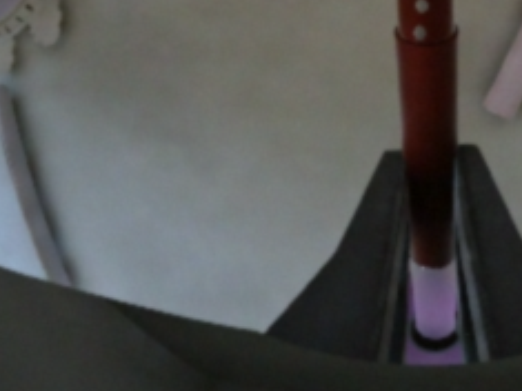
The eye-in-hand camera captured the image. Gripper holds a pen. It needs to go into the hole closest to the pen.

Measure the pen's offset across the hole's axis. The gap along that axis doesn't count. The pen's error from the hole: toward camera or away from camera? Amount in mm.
Away from camera, 2.0 mm.
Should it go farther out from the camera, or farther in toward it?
Farther in toward the camera, 2.0 mm.
